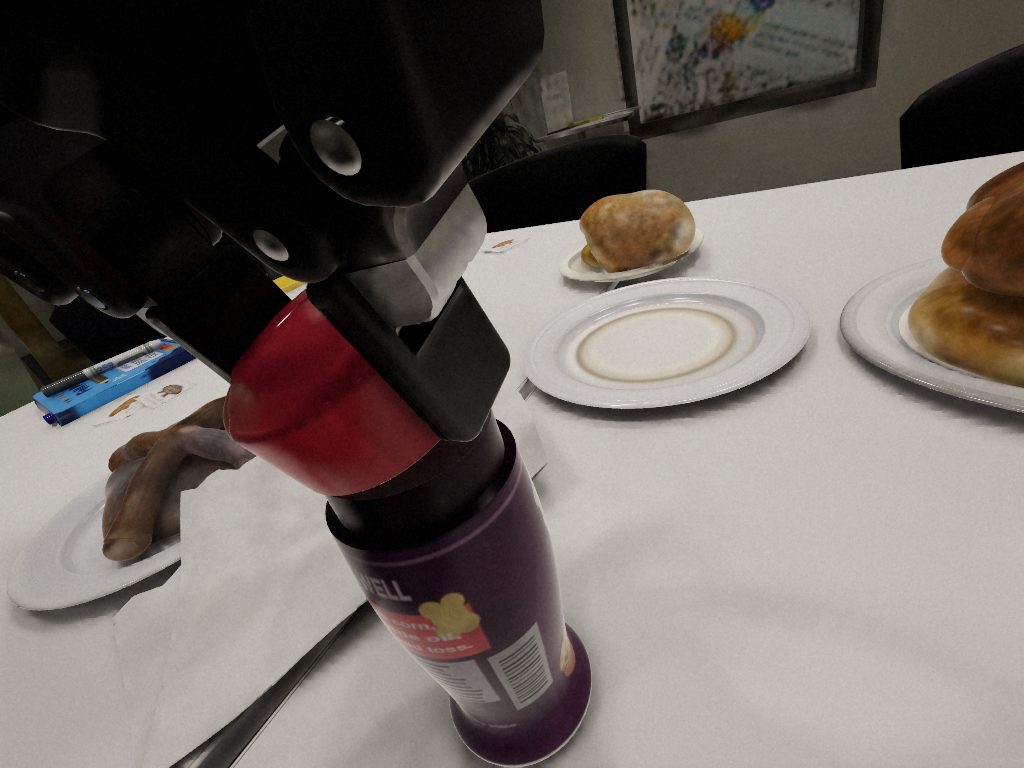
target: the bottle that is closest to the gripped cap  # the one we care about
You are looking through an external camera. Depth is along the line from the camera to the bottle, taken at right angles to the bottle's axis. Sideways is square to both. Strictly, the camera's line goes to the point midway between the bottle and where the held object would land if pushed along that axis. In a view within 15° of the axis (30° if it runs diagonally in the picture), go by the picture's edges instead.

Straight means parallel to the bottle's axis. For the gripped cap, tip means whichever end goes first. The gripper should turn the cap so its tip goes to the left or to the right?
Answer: So the tip goes to the left.
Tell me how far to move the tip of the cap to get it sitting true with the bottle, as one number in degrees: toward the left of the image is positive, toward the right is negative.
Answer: 18°
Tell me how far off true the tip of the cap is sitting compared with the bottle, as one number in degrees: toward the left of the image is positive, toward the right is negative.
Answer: -18°
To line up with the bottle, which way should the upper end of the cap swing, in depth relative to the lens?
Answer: Away from the lens
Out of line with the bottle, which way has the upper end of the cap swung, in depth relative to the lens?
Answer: Toward the lens
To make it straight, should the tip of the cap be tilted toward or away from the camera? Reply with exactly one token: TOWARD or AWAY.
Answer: TOWARD
